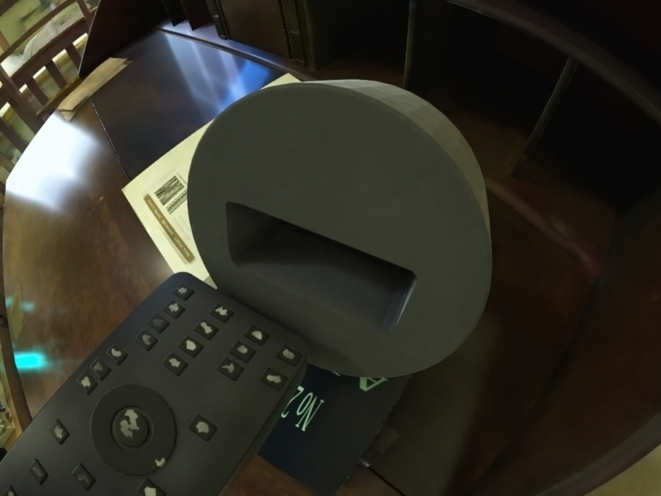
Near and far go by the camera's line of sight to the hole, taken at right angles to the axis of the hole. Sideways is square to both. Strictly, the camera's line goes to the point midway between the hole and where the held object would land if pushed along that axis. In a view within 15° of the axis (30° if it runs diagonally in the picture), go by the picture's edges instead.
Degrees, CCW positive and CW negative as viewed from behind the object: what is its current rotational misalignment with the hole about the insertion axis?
-3°
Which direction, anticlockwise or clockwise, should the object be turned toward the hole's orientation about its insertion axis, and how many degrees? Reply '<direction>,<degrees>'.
anticlockwise,3
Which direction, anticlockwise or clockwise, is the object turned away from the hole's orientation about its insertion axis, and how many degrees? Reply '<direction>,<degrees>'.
clockwise,3
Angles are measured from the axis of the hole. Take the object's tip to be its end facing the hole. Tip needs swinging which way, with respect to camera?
Away from the camera.
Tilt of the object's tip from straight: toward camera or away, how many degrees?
Toward, 4°
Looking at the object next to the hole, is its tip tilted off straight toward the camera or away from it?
Its tip is tilted off toward the camera.
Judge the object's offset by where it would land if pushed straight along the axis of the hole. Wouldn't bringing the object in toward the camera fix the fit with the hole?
Yes
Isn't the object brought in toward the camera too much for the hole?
No
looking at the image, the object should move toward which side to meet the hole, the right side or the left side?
the right side
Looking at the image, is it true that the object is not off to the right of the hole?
Yes
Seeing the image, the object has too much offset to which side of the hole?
The left
